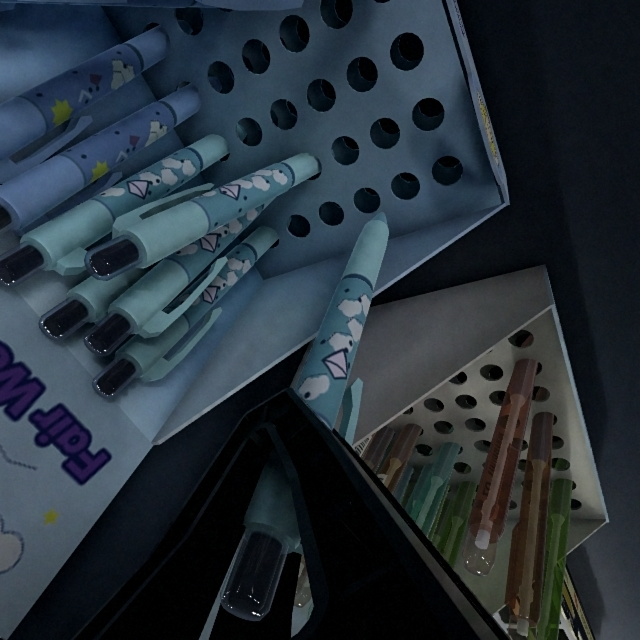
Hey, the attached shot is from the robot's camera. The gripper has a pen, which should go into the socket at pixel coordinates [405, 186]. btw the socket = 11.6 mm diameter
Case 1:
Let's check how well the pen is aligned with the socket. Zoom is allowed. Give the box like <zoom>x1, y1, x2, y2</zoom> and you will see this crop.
<zoom>340, 160, 450, 270</zoom>
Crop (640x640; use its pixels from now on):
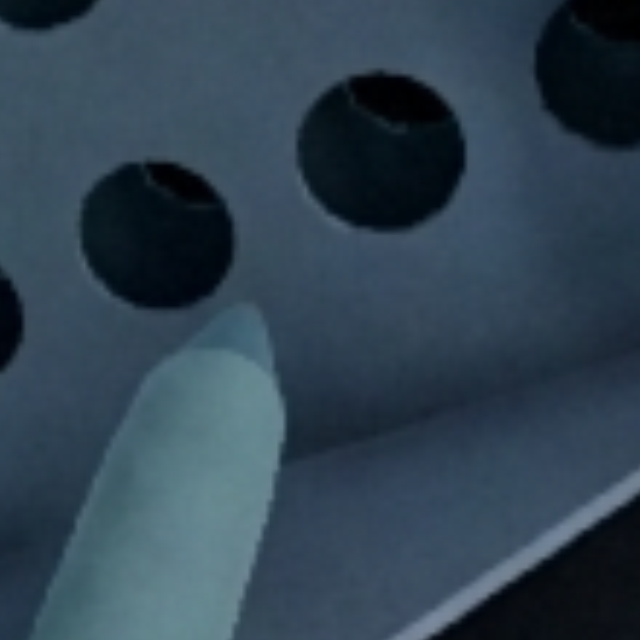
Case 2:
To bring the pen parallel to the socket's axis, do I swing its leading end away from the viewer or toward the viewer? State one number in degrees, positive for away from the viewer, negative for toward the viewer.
1
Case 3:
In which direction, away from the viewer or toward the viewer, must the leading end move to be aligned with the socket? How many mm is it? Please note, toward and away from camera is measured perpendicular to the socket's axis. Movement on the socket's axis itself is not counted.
toward, 5.7 mm
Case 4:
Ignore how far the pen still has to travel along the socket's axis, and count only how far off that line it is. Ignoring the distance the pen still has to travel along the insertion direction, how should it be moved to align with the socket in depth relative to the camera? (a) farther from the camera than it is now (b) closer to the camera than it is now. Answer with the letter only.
b
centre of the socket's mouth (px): (379, 155)
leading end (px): (245, 318)
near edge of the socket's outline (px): (407, 75)
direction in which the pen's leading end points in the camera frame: [0.26, -0.61, 0.75]
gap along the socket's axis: 18.3 mm
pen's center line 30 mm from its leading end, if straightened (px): (164, 539)
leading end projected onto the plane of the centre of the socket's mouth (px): (284, 208)
